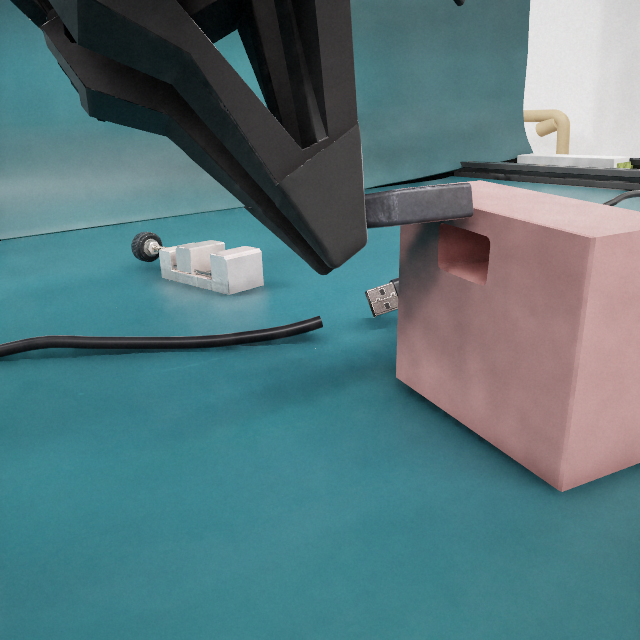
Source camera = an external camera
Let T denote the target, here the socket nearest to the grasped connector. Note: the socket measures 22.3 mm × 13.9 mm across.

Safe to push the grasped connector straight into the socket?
Not yet. Swing the grasped connector's tail end 3 degrees closer to the camera, pivoting on its leading end. Turn it 14 degrees clockwise, as seen from its tail end. Shift the grasped connector 0.0142 m down in the image. Then guide it straight in.

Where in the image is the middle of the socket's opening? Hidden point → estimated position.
(462,253)

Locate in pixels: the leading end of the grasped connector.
(455,202)

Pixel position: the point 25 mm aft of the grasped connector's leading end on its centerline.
(373,210)

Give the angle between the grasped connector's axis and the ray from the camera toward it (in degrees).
56 degrees

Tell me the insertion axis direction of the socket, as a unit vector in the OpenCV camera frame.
[0.89, -0.17, 0.42]

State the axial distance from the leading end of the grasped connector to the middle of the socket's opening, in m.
0.0014 m

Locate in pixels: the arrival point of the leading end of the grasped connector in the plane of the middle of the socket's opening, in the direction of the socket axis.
(459,201)
